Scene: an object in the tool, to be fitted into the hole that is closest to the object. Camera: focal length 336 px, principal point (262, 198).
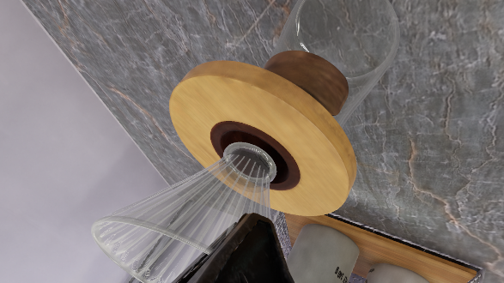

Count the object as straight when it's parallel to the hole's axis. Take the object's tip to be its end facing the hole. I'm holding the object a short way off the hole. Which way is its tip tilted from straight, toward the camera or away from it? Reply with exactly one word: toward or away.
away

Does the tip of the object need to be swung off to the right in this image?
Yes.

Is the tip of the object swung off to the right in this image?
No.

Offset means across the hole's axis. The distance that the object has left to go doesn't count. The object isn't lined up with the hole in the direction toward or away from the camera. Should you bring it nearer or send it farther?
Farther

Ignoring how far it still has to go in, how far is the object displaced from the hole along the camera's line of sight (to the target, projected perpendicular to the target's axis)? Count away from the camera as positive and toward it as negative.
-3.7 mm

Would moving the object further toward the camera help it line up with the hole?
No
